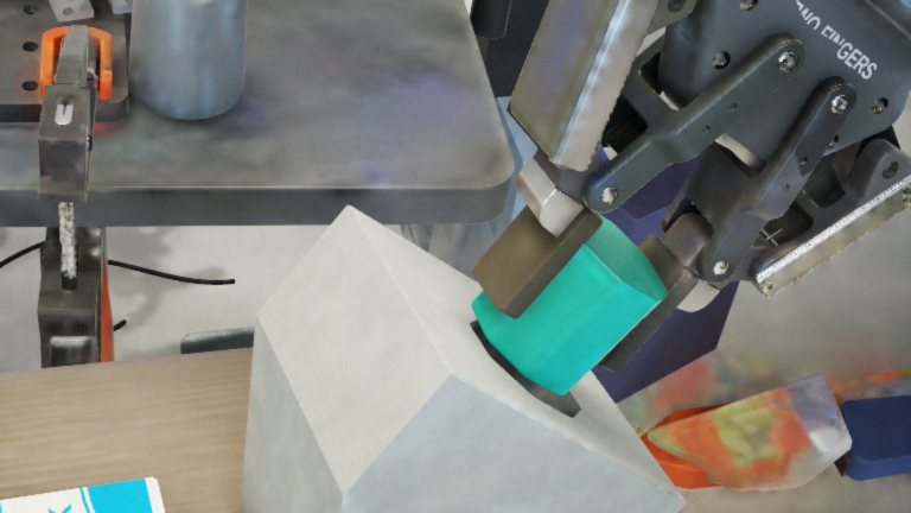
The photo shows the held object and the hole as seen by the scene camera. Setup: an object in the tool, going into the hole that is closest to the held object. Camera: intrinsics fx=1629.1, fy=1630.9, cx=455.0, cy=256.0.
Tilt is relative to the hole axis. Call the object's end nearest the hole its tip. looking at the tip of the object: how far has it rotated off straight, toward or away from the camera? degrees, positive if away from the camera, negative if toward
+5.6°

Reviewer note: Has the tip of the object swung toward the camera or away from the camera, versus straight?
The tip has swung 5.6° away from the camera.

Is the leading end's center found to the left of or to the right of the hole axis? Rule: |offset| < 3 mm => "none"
left

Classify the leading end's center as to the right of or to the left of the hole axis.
left

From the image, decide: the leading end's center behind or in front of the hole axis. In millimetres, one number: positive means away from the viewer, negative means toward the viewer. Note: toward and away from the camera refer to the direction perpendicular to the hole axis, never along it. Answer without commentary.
+1.0

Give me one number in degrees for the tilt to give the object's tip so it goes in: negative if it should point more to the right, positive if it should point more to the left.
-2.7°

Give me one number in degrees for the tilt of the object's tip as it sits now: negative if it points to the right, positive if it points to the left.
+2.7°

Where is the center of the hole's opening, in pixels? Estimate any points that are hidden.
(526, 366)

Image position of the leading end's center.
(522, 345)

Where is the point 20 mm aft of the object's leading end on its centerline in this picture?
(569, 297)

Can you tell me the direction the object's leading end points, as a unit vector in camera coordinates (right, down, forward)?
[-0.65, 0.69, 0.31]

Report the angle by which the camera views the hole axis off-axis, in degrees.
76.6

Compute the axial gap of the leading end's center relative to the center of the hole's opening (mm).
3.8

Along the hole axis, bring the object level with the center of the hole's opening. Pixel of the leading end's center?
(513, 354)

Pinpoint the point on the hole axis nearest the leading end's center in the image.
(534, 357)
